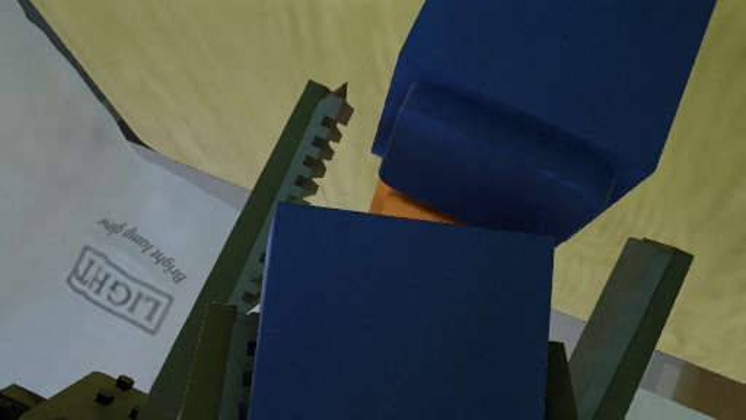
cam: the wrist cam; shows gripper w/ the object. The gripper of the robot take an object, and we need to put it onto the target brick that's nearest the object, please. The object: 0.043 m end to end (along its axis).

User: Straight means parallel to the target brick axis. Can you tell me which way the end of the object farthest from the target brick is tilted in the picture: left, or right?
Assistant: Right

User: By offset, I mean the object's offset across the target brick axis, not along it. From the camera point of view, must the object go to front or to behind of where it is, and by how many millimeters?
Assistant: To front, 2.9 mm

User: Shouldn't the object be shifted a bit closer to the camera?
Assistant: Yes

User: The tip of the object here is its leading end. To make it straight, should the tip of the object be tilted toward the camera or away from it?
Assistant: The tip should be tilted 8° away from the camera.

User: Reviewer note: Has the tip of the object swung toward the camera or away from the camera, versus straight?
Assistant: The tip has swung 8° toward the camera.

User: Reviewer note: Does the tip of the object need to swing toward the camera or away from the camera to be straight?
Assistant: The tip needs to swing 8° away from the camera.

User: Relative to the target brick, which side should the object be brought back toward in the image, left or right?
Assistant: Right

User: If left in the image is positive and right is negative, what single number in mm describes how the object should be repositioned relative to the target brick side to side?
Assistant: -7.6 mm

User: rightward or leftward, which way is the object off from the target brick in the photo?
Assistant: leftward
